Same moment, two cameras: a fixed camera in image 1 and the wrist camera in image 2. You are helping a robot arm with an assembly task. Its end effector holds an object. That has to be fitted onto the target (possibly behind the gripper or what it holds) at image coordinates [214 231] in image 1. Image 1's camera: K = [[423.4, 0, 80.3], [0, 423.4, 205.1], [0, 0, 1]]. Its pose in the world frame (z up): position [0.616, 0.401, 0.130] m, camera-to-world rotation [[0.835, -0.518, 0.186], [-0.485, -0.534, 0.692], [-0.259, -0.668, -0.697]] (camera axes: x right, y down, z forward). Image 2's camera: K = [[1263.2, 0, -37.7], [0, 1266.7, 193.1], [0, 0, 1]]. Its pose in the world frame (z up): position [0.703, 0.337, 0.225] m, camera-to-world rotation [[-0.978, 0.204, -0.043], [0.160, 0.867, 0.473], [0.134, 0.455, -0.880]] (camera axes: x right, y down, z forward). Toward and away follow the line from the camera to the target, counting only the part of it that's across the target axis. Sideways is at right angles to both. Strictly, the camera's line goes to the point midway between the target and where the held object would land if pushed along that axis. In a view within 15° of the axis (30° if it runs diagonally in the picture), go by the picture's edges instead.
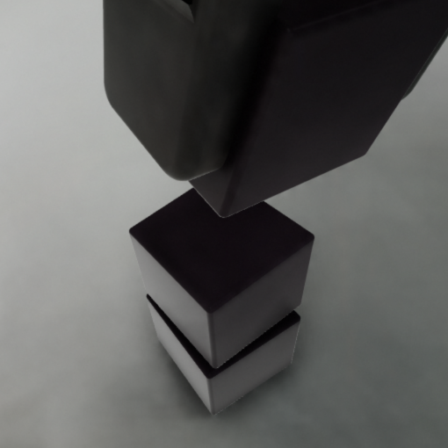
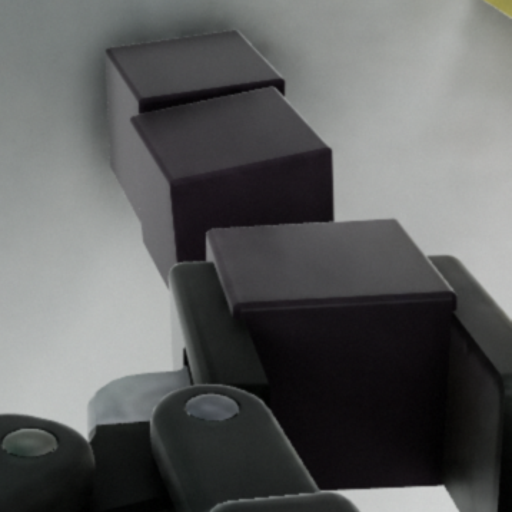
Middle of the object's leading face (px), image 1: (236, 133)
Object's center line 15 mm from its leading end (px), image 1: (265, 41)
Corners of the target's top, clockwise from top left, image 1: (125, 228), (218, 168), (318, 234), (209, 313)
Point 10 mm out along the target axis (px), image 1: (212, 197)
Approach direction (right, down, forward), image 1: [0.26, 0.67, 0.70]
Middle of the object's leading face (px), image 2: (300, 309)
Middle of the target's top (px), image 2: (257, 237)
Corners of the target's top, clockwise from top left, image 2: (169, 182), (335, 147), (338, 289), (183, 322)
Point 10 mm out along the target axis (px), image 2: (279, 270)
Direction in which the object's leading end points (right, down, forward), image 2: [0.05, -0.33, 0.94]
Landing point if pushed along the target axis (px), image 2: (240, 221)
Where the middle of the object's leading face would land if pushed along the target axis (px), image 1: (237, 234)
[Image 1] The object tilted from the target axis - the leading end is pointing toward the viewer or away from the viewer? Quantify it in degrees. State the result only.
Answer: Away, 1°
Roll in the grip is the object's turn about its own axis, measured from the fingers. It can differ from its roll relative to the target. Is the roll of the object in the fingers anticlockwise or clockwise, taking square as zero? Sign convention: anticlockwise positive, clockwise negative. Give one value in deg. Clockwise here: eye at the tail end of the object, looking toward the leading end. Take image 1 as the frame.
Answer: 1
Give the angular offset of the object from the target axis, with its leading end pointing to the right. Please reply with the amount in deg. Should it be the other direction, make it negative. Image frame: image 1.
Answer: -13
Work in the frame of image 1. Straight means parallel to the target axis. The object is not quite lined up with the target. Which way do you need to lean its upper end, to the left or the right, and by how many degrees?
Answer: To the left, 13°
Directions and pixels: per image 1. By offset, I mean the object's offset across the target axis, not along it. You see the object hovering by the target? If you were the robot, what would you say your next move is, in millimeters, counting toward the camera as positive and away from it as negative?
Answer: -1 mm
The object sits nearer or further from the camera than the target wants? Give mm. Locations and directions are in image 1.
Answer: Nearer, 1 mm.
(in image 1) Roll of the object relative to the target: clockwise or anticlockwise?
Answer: Clockwise
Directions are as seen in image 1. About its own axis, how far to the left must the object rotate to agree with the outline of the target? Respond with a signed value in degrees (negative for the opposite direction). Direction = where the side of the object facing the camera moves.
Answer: -5
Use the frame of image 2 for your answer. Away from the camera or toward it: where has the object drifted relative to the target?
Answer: Toward it
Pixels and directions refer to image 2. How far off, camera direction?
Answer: 4 mm too close to the camera.
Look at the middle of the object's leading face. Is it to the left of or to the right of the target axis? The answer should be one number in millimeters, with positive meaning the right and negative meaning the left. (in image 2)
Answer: -1
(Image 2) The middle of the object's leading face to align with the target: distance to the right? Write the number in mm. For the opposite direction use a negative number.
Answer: 1
